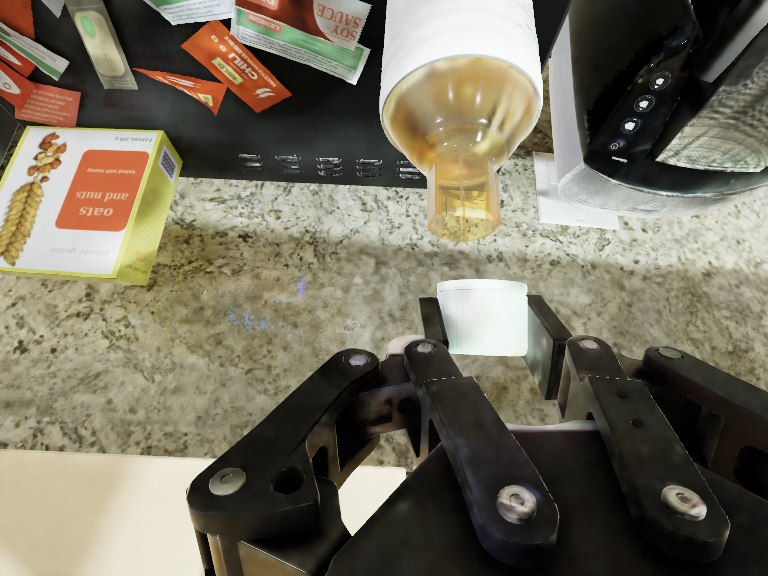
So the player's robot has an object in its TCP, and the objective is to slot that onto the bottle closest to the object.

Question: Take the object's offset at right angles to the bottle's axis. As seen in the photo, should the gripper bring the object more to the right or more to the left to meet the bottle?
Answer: It should bring it more to the left.

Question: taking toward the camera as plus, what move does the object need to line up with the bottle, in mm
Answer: +8 mm

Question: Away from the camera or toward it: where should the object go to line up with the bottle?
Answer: Toward it

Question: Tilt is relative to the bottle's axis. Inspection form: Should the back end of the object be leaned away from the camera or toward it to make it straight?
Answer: The back end should be leaned 16° toward the camera.

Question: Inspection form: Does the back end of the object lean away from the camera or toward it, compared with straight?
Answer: The back end leans 16° away from the camera.

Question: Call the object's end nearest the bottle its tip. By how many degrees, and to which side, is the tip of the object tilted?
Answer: 3° to the right

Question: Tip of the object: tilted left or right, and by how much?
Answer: Right by 3°

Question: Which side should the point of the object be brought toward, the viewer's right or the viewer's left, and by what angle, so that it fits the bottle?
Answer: The viewer's left, 3°
